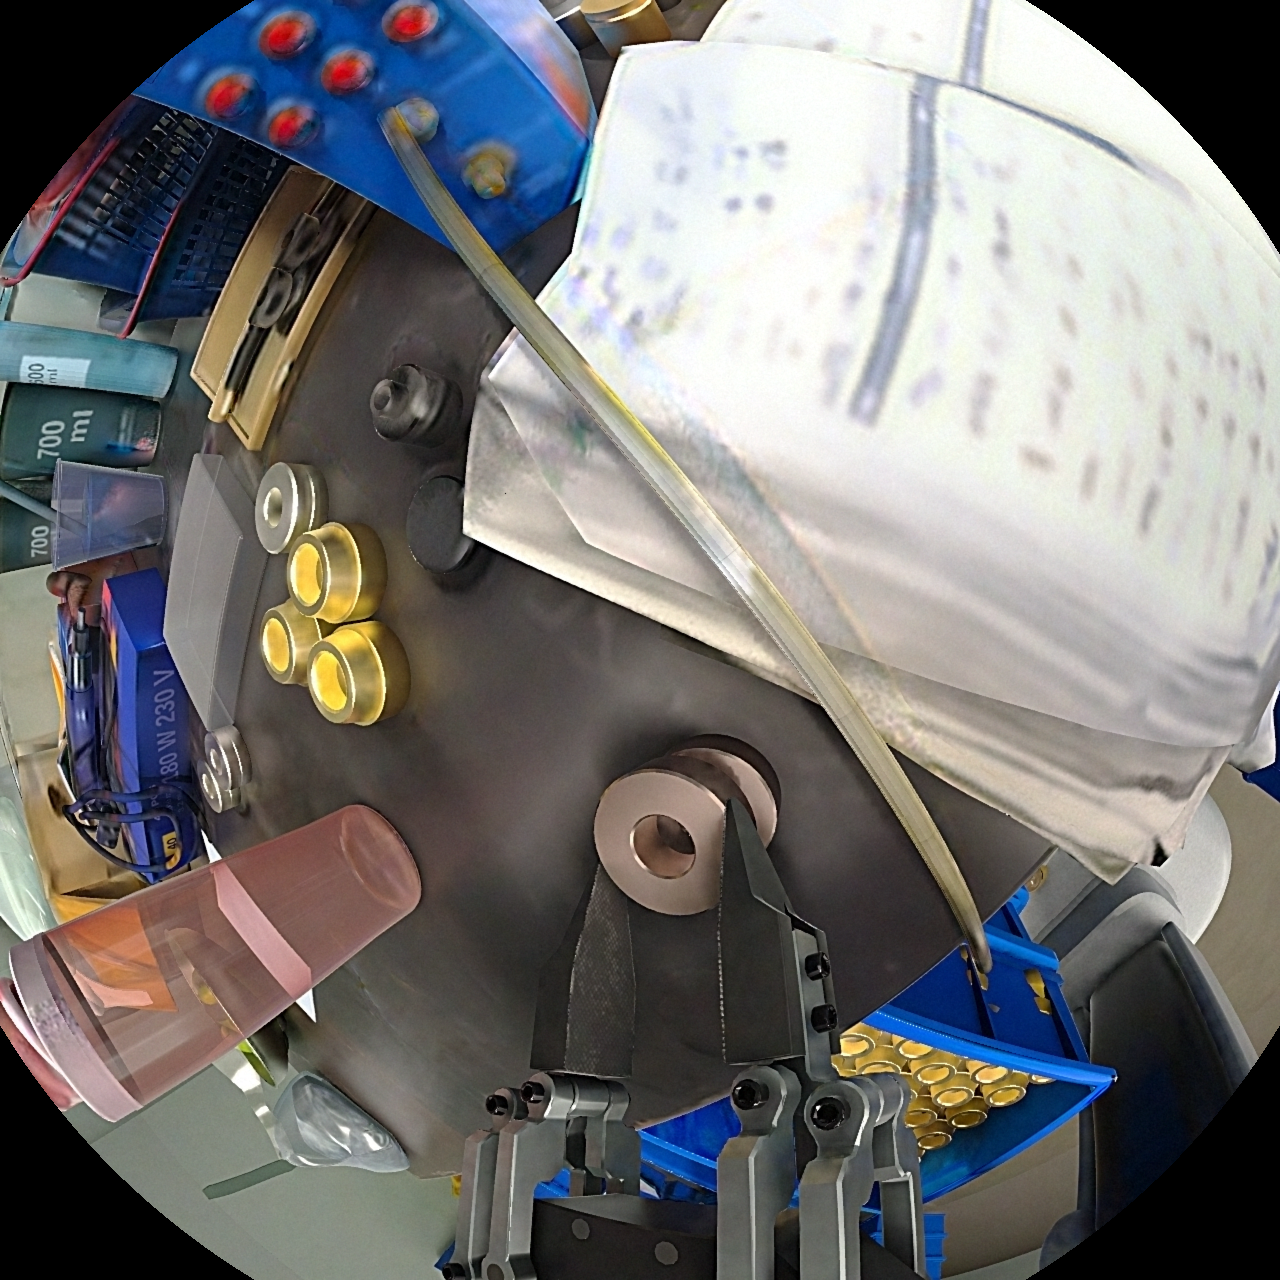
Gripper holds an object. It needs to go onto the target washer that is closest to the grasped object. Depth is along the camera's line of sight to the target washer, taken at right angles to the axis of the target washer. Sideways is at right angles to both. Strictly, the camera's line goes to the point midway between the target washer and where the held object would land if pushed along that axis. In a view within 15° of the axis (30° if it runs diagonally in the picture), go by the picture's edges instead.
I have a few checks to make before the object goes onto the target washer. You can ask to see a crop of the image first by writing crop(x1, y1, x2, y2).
crop(600, 680, 850, 930)
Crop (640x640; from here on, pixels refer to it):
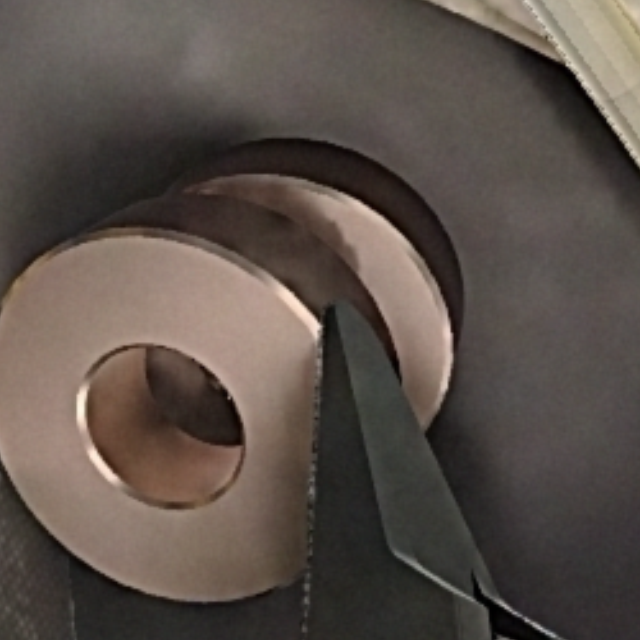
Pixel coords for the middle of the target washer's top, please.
[269, 345]
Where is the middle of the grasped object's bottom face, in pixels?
[216, 375]
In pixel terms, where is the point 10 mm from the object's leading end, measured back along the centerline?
[174, 414]
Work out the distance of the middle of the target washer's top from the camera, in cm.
14.6 cm
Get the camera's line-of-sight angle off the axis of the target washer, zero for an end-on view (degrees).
31
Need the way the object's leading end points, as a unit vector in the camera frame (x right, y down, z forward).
[0.47, -0.06, 0.88]
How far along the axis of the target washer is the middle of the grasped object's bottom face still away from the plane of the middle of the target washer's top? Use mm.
10.4 mm
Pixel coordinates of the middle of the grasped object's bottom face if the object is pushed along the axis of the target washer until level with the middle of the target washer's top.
[243, 331]
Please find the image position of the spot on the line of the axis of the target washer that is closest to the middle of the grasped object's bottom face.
[244, 390]
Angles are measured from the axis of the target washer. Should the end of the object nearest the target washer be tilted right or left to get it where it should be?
left
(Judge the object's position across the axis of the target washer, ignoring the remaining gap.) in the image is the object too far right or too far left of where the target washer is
too far left
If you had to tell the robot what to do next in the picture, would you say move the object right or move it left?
I'd say move it right.
